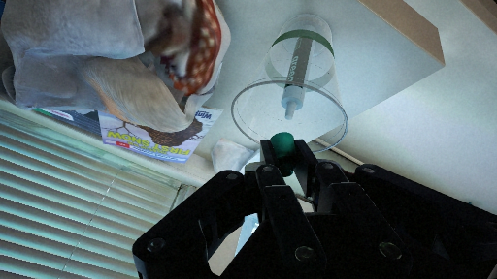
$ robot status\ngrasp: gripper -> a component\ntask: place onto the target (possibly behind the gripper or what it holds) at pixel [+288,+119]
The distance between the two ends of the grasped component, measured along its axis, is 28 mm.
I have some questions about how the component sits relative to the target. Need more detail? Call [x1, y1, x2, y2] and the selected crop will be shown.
[250, 90, 350, 190]
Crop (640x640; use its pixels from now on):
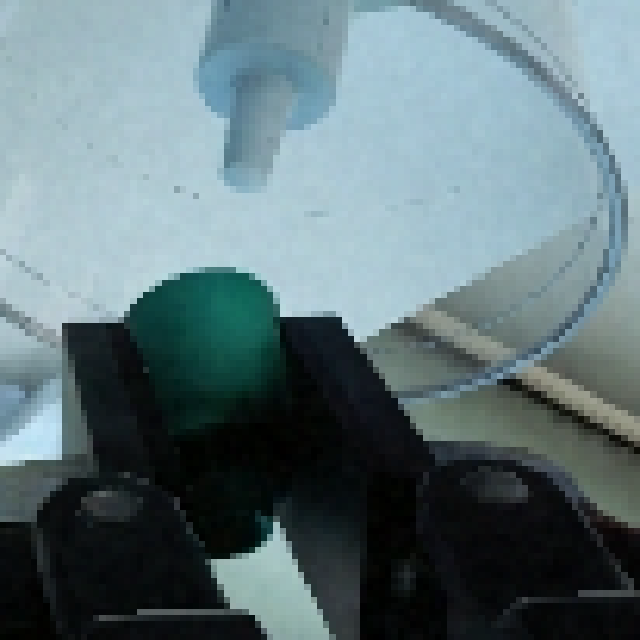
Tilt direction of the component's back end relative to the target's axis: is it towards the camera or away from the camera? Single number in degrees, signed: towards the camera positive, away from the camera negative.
7.8
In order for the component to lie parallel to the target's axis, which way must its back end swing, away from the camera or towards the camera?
away
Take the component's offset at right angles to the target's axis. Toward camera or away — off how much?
8.6 mm toward the camera.
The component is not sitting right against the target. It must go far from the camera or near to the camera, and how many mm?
Far from the camera, by 8.6 mm.
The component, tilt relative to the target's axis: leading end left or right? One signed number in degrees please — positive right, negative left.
-15.2
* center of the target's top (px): [242, 186]
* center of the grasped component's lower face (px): [197, 317]
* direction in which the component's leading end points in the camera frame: [-0.01, -0.78, 0.62]
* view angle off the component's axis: 51.9°
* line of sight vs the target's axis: 53.3°
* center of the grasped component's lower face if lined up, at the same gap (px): [204, 359]
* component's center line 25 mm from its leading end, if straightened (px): [152, 521]
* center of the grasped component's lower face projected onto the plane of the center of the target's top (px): [237, 140]
